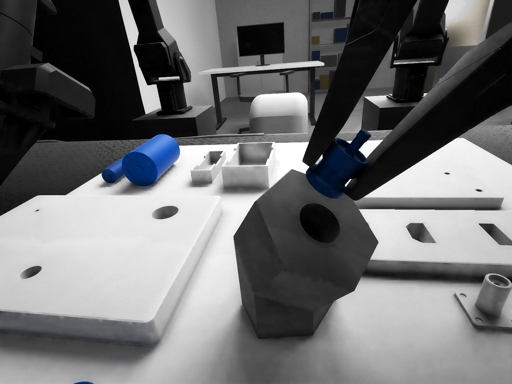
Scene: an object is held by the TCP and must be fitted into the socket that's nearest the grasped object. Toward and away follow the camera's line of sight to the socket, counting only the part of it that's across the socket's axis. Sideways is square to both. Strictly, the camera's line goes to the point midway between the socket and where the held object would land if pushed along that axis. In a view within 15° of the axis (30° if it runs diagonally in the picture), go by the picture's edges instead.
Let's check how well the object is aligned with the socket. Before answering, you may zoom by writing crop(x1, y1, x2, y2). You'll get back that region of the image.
crop(240, 100, 420, 280)
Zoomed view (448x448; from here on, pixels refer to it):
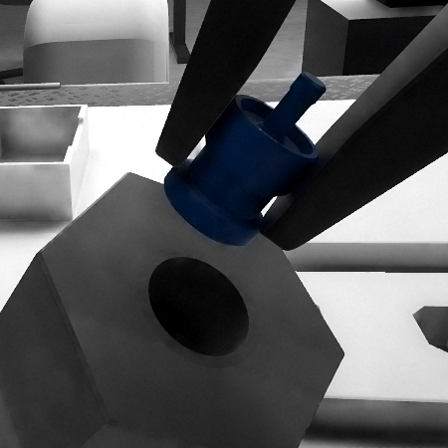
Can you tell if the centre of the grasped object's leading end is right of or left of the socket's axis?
left
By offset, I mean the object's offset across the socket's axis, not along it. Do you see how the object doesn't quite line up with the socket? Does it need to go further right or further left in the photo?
It needs to go further right.
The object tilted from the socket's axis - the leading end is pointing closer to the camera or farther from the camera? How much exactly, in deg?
17° closer
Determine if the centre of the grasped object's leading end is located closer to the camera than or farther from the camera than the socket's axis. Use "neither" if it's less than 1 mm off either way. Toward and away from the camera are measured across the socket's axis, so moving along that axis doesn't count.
farther
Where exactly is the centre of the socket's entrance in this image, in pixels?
(199, 304)
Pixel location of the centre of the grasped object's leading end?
(206, 210)
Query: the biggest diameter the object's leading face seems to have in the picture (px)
107
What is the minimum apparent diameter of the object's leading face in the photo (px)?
43
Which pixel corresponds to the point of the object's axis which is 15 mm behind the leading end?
(276, 126)
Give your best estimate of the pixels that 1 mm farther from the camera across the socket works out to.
5.2
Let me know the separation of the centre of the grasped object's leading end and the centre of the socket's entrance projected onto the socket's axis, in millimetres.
7.1
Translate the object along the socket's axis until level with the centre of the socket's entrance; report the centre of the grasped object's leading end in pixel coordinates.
(181, 238)
